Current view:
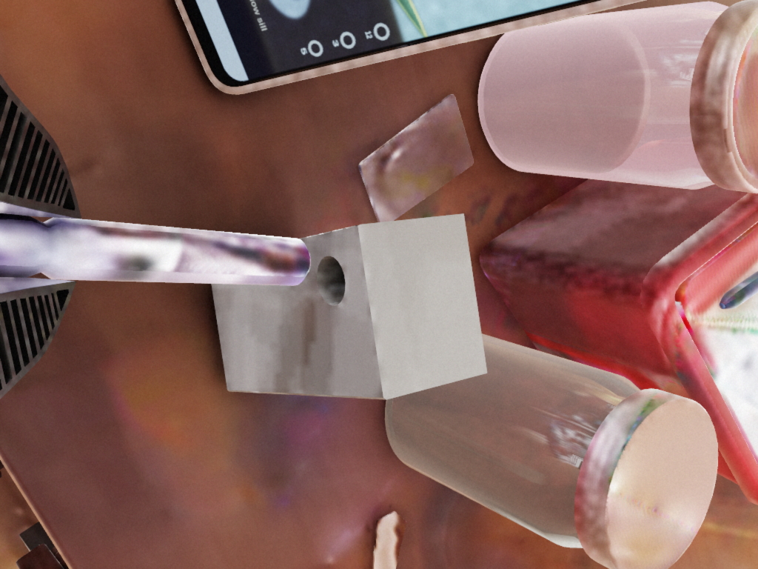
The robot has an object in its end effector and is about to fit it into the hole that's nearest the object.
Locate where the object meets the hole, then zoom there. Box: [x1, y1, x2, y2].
[90, 110, 380, 400]
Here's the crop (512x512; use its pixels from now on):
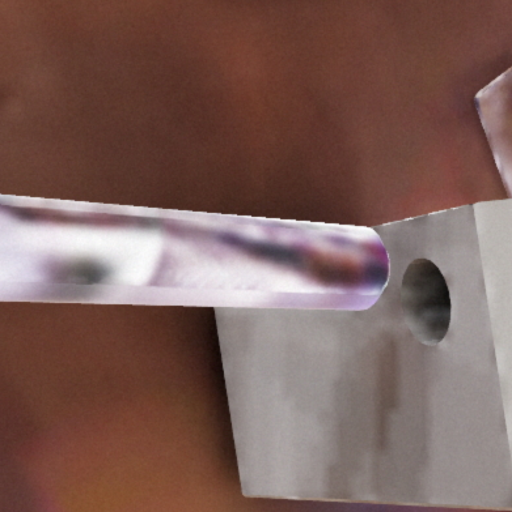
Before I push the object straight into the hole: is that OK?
Not yet. Swing the object's tail end 8.7° toward the bottom of the picture and 4.4° further from the camera, pivoting on its leading end. Move the object 6 mm toward the bottom of the picture and 5 mm nearer to the camera. Then push it straight in.
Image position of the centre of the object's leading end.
[375, 269]
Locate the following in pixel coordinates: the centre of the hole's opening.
[425, 301]
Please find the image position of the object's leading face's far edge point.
[354, 272]
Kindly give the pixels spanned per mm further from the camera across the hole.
3.6
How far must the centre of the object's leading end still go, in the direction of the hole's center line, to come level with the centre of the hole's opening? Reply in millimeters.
5 mm
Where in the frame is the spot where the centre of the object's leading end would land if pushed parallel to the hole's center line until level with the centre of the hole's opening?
[404, 265]
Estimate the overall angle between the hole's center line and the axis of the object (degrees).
9.7
